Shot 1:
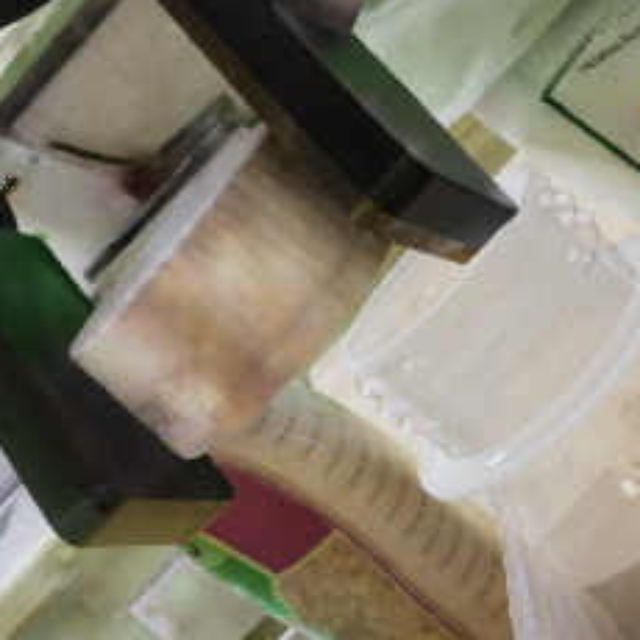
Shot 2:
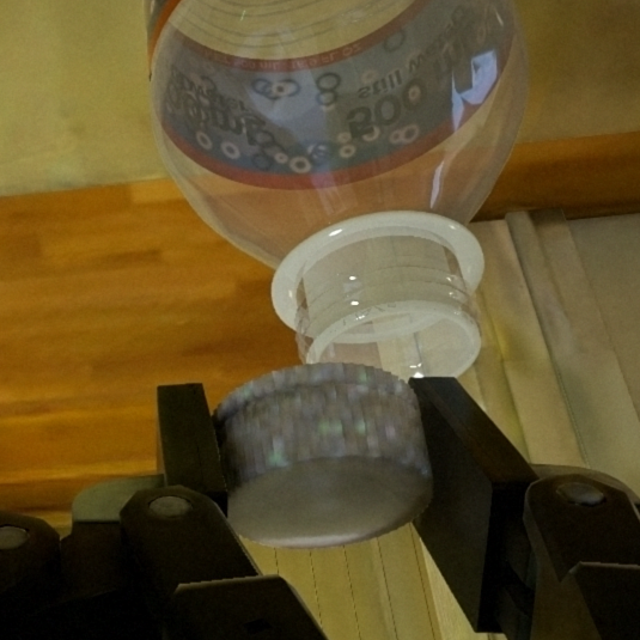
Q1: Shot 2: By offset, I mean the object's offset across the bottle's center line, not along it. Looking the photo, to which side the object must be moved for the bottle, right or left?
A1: Right
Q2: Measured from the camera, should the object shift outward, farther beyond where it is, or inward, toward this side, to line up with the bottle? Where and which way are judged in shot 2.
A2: Inward
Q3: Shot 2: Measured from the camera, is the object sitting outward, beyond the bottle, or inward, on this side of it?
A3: Outward
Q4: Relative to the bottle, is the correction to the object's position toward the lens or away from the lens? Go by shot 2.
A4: Toward the lens
